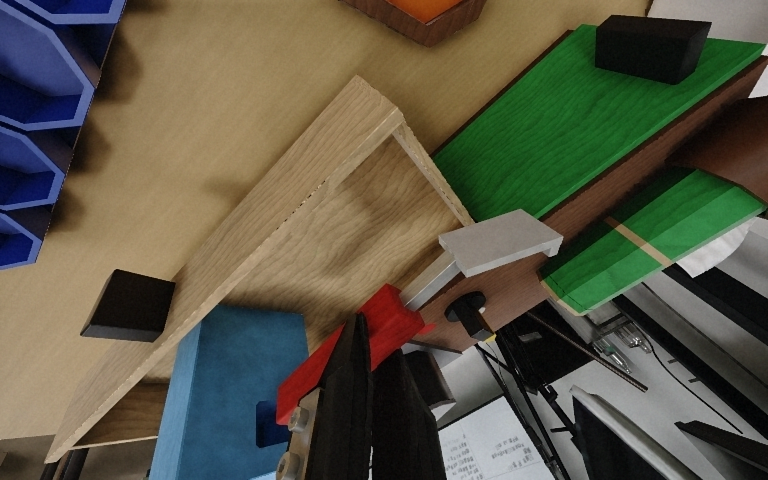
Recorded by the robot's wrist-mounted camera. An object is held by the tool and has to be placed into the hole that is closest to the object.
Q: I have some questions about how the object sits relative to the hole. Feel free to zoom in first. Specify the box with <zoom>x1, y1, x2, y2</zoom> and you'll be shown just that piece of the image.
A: <zoom>200, 330, 350, 480</zoom>
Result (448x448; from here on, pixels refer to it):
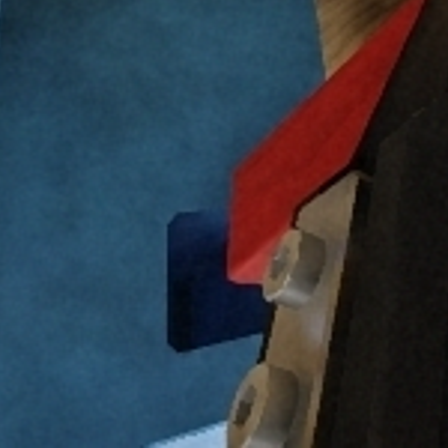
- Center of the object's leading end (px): (275, 227)
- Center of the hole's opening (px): (226, 270)
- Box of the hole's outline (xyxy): [167, 201, 286, 355]
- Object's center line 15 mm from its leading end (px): (328, 179)
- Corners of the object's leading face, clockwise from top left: (229, 165), (320, 178), (323, 291), (220, 286)
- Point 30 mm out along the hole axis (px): (312, 194)
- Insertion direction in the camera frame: [-0.64, 0.69, 0.35]
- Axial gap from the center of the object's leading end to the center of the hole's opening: 24 mm
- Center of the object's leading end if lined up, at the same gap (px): (293, 211)
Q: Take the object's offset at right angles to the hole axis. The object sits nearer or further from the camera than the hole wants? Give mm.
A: Nearer, 4 mm.
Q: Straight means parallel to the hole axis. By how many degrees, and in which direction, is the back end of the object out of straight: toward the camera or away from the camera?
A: 6°, away from the camera
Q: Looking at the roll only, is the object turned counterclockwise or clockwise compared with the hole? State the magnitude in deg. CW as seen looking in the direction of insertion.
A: Clockwise, 9 deg
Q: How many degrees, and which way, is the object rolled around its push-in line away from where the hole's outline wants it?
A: 9° clockwise.
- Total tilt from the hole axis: 6 deg
